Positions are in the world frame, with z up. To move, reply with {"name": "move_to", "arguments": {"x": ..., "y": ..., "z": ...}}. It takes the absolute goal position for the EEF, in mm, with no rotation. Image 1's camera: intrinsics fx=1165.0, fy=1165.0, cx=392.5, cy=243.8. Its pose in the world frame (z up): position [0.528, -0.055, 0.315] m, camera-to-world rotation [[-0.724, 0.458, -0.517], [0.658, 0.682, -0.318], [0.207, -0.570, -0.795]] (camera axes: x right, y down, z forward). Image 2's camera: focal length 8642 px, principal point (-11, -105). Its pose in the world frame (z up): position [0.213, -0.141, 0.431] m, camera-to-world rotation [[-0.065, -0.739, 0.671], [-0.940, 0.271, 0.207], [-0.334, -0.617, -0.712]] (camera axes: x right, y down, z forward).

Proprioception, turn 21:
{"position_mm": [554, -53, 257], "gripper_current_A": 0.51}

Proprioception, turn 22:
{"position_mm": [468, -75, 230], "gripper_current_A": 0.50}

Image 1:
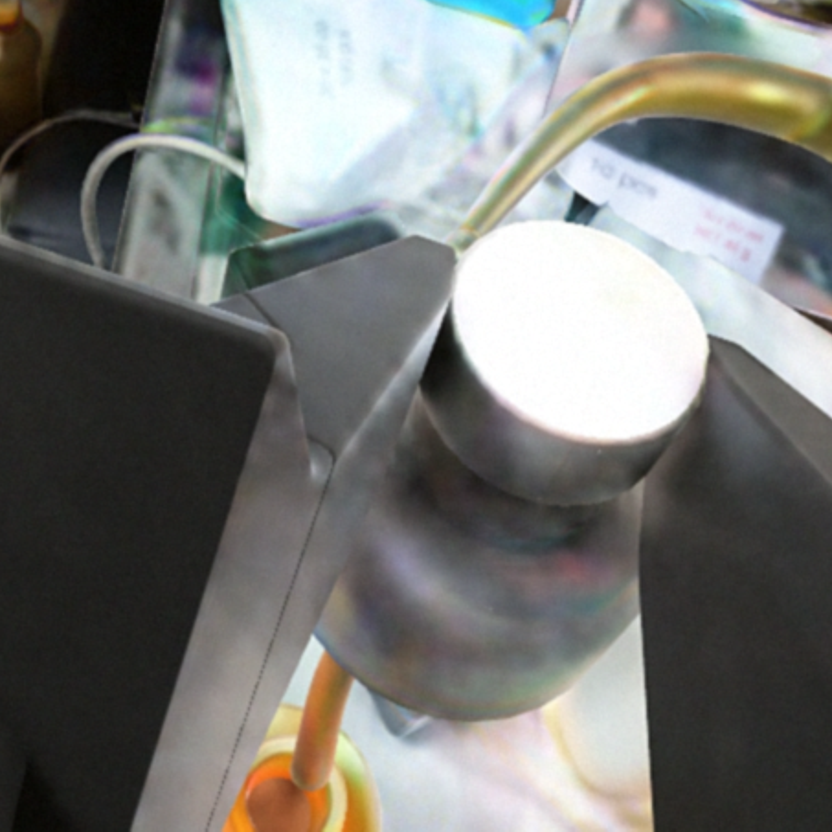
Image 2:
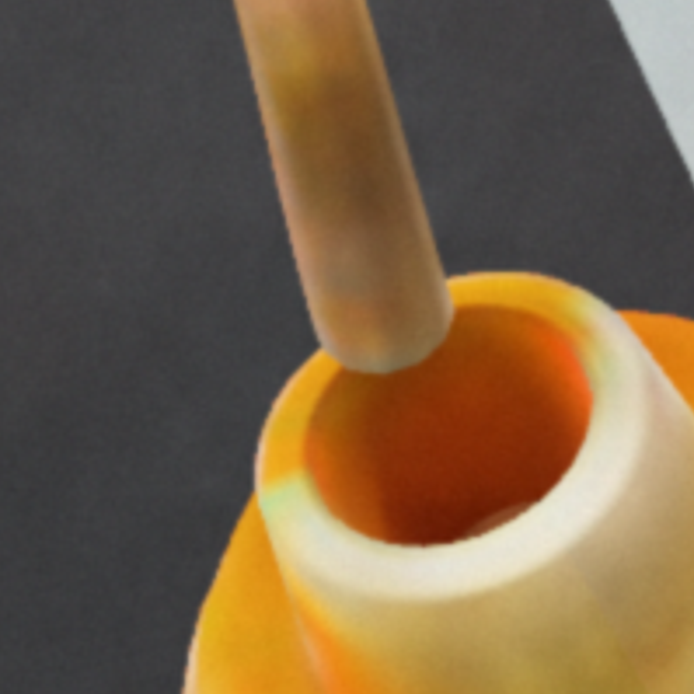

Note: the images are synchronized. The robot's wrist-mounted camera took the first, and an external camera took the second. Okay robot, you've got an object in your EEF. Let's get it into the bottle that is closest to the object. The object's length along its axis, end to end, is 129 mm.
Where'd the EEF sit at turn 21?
[554, -53, 257]

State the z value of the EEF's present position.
230 mm

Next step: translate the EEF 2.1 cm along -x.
{"name": "move_to", "arguments": {"x": 447, "y": -75, "z": 230}}

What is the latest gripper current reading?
0.50 A
